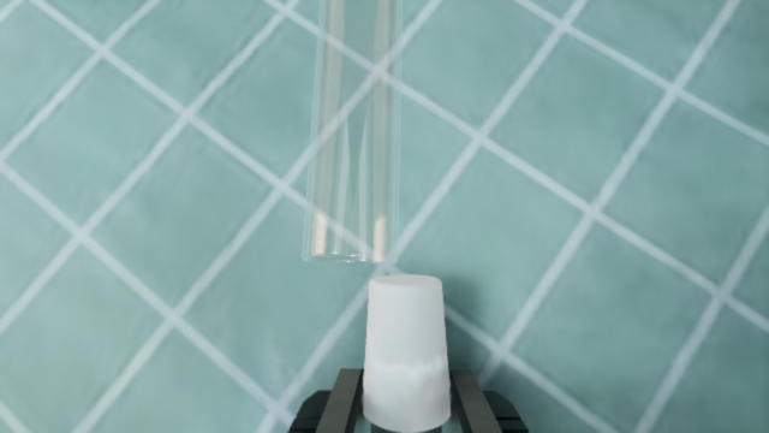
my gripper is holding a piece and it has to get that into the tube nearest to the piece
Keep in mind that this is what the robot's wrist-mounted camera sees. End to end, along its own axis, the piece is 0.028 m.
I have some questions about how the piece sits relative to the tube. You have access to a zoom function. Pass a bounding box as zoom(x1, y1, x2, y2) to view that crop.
zoom(240, 93, 580, 433)
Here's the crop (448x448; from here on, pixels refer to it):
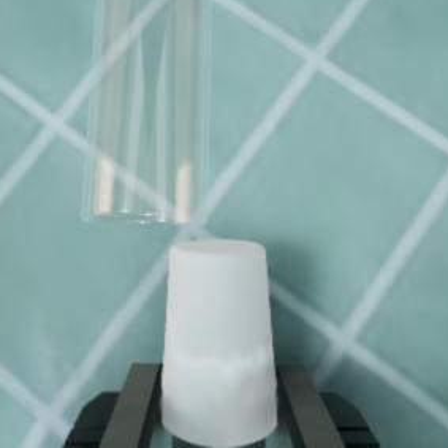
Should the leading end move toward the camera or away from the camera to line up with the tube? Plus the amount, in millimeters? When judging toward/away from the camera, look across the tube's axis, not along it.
Can't tell exactly from this view: somewhere between 13.0 mm toward and 2.0 mm toward. A closer look or another angle would help.
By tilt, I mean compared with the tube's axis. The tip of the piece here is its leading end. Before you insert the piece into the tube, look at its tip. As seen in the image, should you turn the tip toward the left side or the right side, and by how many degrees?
The right side, 2 degrees
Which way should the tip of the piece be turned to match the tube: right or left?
Right
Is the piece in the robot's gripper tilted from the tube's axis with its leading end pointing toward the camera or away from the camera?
Toward
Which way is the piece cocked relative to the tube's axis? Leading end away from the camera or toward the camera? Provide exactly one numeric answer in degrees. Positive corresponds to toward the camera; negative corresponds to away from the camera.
10
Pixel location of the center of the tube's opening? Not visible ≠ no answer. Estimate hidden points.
[144, 221]
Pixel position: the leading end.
[217, 245]
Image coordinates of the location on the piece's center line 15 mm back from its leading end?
[218, 335]
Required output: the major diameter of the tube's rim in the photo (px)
115
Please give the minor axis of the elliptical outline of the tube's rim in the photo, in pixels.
7
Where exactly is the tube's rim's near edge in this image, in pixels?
[139, 217]
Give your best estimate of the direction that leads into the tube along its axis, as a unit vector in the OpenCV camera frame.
[0.03, -0.98, 0.19]
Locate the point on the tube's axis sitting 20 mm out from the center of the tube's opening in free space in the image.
[139, 355]
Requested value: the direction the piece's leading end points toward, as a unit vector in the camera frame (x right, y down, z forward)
[-0.01, -1.00, 0.02]
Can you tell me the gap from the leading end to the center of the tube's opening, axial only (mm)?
3.3
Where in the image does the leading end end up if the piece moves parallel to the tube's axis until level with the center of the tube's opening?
[217, 225]
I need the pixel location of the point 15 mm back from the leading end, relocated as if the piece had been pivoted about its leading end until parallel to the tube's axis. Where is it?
[216, 339]
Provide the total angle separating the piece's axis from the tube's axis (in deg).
10
